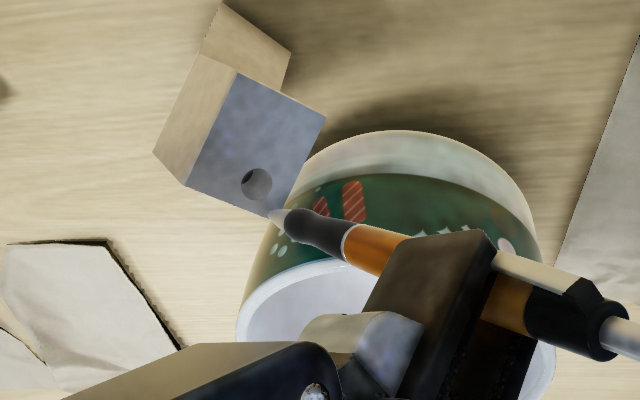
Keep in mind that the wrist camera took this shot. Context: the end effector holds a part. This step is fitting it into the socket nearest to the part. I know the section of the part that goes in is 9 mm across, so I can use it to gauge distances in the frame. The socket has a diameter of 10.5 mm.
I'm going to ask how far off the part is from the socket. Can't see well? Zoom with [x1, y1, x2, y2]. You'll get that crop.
[190, 160, 330, 300]
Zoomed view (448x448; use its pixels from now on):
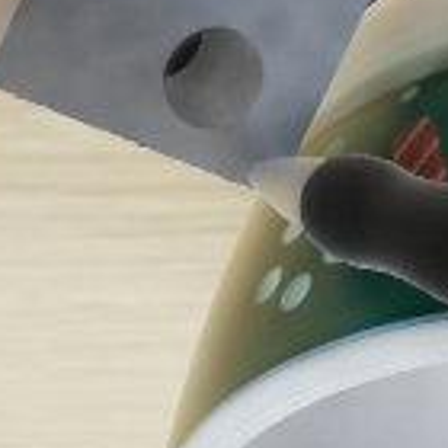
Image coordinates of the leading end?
(260,175)
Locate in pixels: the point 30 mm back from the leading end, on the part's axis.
(406,225)
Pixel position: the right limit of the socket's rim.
(263,71)
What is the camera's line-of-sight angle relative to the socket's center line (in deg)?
26 degrees
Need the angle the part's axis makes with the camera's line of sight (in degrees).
27 degrees
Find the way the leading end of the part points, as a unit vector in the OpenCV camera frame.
[-0.49, -0.13, 0.86]
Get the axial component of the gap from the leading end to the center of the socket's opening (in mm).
2 mm
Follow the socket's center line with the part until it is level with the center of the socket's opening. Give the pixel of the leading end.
(255,170)
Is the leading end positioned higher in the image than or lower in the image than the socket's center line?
lower
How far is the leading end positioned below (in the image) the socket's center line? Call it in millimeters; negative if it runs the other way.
10
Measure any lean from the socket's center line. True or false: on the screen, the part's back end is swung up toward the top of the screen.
True
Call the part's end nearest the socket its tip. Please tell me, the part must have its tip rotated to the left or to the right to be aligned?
To the right.
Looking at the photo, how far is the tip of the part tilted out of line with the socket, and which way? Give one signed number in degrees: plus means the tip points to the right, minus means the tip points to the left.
-5°
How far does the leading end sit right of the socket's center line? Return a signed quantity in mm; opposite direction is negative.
4
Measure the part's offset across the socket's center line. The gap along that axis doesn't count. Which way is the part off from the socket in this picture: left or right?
right
